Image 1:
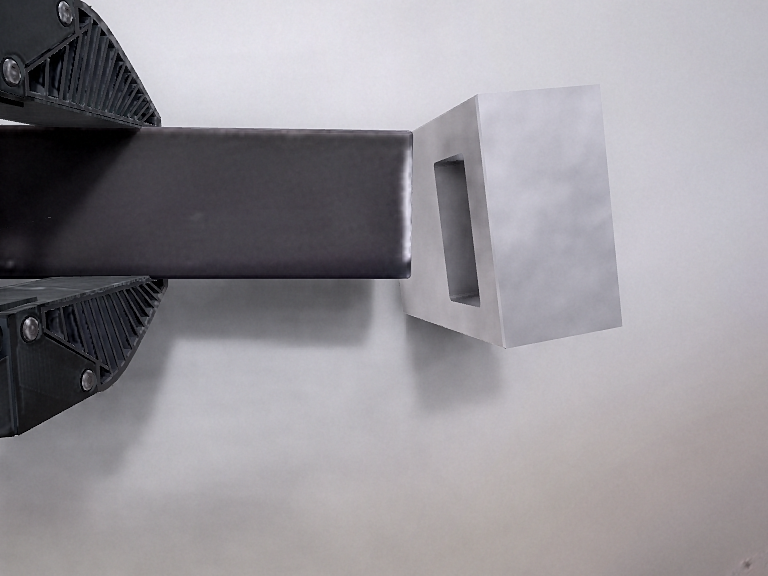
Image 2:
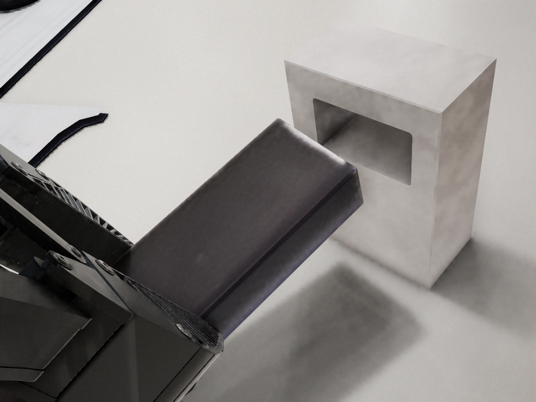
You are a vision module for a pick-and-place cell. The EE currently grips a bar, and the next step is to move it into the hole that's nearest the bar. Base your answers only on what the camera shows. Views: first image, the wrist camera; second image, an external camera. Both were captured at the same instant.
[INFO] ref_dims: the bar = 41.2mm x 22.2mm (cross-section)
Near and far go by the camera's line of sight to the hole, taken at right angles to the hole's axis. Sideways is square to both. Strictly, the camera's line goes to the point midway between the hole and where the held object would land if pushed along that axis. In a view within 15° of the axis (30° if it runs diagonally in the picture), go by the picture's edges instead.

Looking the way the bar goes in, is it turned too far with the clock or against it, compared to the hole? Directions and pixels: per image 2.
With it

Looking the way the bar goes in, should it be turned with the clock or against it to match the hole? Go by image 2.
Against it

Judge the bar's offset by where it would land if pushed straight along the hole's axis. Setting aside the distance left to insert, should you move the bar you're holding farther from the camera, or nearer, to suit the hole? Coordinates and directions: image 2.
Nearer

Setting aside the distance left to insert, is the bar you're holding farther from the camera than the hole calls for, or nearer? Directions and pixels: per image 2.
Farther

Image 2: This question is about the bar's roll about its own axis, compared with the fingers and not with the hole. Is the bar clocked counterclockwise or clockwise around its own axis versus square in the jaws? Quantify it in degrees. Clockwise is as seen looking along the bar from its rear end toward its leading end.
1 degree clockwise

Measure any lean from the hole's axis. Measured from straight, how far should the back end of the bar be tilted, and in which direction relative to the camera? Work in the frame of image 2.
14°, toward the camera

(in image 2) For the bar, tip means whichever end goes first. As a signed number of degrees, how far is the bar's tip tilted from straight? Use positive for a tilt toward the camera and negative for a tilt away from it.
+14°

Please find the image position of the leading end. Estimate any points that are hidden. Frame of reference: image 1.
[408, 205]

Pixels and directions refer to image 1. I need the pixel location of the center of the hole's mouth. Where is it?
[455, 231]

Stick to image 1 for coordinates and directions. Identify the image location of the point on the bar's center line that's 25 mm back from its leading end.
[323, 204]

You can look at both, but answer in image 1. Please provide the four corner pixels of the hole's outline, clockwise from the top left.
[433, 163], [462, 152], [481, 307], [449, 300]

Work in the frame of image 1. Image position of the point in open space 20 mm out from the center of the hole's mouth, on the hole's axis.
[391, 240]

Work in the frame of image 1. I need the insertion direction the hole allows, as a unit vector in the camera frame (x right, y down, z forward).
[0.96, -0.15, 0.25]

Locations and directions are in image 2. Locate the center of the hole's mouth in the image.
[360, 141]

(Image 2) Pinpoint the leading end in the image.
[321, 158]

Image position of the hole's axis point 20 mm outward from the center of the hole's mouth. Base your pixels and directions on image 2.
[327, 171]

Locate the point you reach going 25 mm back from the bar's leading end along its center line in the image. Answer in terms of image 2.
[274, 202]

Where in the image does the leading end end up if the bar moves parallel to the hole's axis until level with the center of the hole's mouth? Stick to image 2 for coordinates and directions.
[340, 141]

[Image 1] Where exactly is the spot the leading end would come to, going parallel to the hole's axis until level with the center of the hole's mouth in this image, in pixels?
[447, 200]
